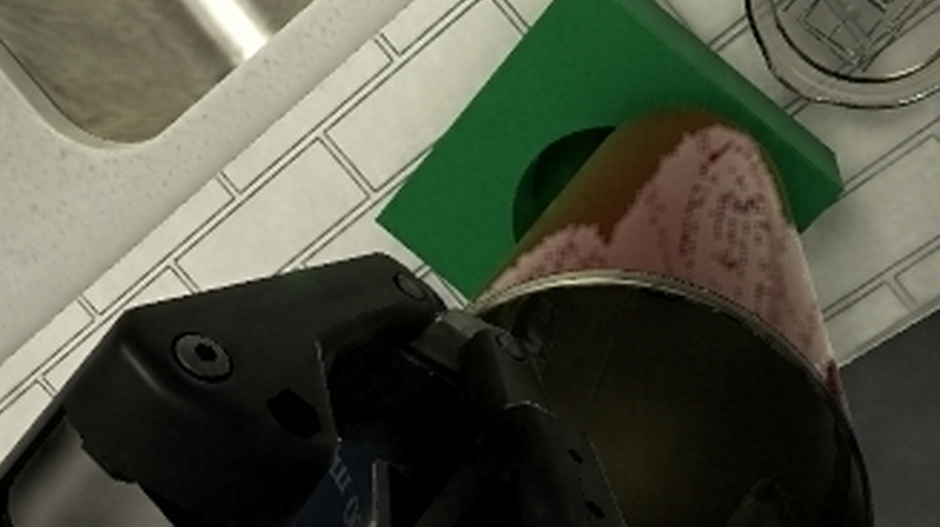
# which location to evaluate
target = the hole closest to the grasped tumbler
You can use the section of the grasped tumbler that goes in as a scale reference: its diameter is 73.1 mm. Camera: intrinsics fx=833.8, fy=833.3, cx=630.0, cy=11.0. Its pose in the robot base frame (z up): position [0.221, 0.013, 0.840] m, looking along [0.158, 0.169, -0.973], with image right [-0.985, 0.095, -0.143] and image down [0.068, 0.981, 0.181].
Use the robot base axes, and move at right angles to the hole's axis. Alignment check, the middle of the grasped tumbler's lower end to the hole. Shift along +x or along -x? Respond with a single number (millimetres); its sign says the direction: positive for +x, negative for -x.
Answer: 26.9
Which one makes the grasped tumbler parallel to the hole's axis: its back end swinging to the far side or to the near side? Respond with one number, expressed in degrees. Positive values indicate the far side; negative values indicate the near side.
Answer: 2
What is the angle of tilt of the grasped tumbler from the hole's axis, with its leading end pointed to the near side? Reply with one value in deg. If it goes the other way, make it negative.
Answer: -2
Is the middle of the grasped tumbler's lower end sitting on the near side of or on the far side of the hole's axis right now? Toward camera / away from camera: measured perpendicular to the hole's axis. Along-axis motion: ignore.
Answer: Near side
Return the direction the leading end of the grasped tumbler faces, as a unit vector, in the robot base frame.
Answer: [0.00, 0.03, -1.00]
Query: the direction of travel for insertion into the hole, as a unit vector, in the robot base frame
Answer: [0.00, 0.00, -1.00]
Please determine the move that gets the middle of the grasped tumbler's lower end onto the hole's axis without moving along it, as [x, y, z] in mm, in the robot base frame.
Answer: [26.9, 10.8, 0.0]
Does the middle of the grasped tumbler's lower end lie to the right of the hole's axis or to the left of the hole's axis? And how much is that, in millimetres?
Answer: Right, 21.3 mm
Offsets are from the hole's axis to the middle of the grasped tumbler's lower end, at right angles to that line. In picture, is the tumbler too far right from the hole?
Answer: Yes
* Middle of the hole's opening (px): (612, 226)
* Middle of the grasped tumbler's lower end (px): (683, 204)
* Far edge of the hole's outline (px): (587, 316)
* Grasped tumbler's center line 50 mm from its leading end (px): (668, 272)
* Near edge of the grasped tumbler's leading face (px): (711, 111)
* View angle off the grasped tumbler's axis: 22°
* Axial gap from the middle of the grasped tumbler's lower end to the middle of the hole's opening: 8.2 mm
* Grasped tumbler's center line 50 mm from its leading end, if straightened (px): (668, 276)
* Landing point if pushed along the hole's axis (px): (685, 195)
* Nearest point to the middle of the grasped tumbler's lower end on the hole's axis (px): (608, 236)
